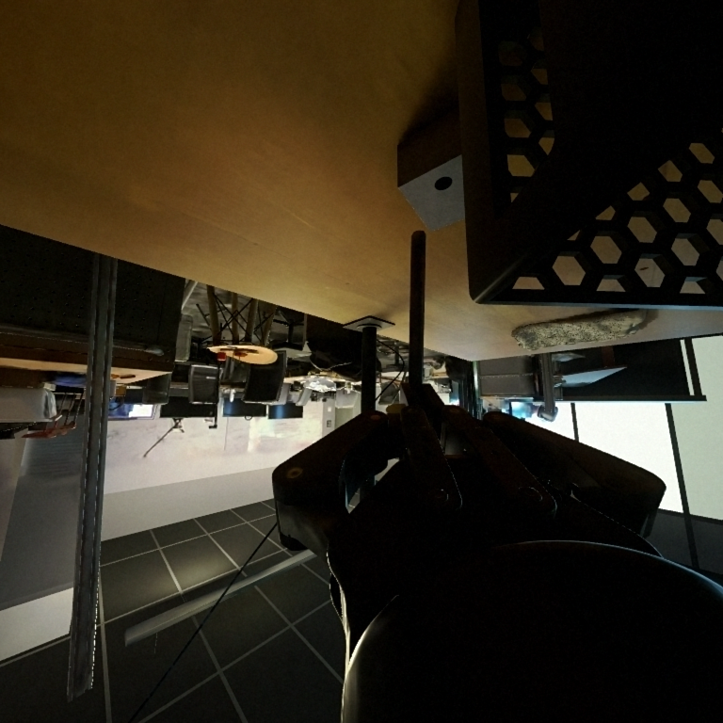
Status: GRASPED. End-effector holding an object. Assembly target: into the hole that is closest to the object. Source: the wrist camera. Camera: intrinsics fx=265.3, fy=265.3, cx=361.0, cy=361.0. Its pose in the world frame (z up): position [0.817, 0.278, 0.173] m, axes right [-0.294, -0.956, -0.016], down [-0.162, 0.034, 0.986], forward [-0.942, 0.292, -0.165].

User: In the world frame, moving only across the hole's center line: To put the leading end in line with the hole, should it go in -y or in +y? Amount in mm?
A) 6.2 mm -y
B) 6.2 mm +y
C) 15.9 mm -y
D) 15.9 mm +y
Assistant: C

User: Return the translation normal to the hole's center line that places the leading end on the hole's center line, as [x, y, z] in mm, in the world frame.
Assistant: [-2.2, -15.9, 0.0]

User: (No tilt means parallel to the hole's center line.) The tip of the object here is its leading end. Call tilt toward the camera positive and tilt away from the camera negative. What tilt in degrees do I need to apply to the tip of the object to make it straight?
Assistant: -11°

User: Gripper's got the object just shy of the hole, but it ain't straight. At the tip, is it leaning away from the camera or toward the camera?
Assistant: Toward

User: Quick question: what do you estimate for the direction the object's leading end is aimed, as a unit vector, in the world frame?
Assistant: [0.19, -0.06, -0.98]

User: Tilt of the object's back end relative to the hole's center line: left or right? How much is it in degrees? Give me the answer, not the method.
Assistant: 3° left

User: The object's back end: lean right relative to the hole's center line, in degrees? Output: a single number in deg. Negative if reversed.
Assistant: -3

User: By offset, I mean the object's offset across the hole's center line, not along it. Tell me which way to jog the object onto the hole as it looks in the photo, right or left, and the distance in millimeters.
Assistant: Right, 15.9 millimeters

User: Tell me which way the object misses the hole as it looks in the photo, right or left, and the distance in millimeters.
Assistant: Left, 15.9 millimeters
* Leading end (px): (418, 232)
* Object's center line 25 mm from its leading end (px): (417, 272)
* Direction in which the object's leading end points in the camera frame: [0.01, -1.00, -0.04]

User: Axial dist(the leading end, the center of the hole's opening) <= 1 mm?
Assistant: No
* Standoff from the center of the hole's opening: 32.8 mm
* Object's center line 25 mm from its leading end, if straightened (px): (419, 269)
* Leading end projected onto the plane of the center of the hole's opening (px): (417, 186)
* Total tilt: 12°
